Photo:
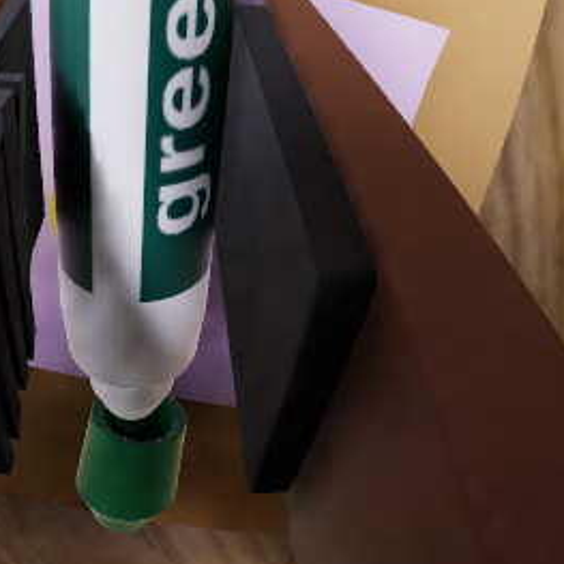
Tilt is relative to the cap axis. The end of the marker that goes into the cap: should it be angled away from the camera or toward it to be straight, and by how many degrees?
Toward the camera, 11.7°

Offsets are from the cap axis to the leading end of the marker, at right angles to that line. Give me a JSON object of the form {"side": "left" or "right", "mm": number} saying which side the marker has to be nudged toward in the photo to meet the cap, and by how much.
{"side": "right", "mm": 1}

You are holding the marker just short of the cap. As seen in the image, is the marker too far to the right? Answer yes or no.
No

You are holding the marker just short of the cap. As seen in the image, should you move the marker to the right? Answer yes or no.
Yes

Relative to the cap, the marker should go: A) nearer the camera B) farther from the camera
B

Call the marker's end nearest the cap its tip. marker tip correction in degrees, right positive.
-4.6

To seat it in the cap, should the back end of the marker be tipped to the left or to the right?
right

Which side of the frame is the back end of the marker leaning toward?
Left
